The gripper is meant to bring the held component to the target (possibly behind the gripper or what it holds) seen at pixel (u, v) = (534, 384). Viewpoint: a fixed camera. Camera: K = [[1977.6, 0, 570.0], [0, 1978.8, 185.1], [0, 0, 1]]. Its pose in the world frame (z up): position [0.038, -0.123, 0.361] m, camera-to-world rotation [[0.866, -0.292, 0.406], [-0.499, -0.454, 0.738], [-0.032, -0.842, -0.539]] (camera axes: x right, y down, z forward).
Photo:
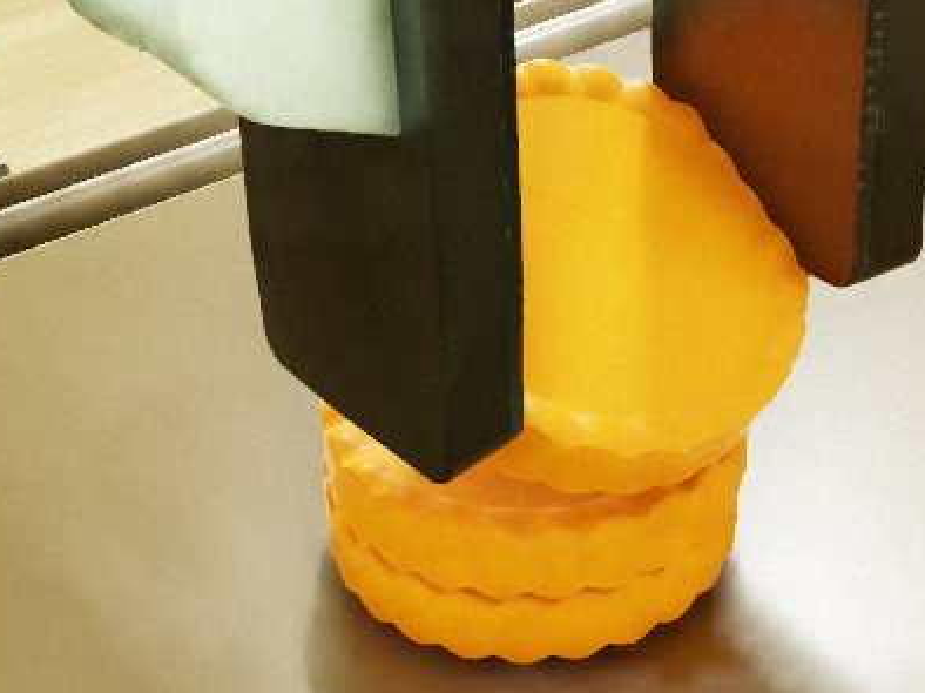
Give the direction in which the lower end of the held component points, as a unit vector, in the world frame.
[-0.12, 0.48, -0.87]

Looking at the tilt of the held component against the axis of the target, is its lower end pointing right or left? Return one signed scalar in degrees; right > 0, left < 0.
-19

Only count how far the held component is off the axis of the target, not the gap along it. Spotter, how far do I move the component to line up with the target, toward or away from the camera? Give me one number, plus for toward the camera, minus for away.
-1.8 mm

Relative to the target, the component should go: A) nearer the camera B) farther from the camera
B

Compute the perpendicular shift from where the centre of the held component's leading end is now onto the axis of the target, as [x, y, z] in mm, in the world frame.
[-1.6, 2.8, 0.0]

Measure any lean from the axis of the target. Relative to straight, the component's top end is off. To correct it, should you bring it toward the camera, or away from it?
away

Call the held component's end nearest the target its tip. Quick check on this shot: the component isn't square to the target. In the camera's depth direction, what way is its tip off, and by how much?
Away from the camera, 23°

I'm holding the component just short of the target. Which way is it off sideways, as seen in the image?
Right.

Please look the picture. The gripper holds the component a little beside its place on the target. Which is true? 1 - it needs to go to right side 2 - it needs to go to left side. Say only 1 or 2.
2

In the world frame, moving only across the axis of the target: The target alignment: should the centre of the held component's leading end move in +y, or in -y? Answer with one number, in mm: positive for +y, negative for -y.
+2.8

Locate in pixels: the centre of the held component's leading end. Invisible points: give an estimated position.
(567, 293)

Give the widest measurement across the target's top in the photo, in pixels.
429 px

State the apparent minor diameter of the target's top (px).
267 px

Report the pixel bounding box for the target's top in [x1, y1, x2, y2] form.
[320, 262, 748, 531]

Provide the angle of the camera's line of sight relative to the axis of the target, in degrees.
52 degrees

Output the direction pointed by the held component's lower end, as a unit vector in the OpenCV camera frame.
[-0.32, 0.55, 0.77]

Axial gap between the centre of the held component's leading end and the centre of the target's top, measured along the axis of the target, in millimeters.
9.5 mm

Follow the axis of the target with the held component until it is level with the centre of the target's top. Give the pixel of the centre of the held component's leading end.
(571, 397)

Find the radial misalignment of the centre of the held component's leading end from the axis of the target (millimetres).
3.2 mm
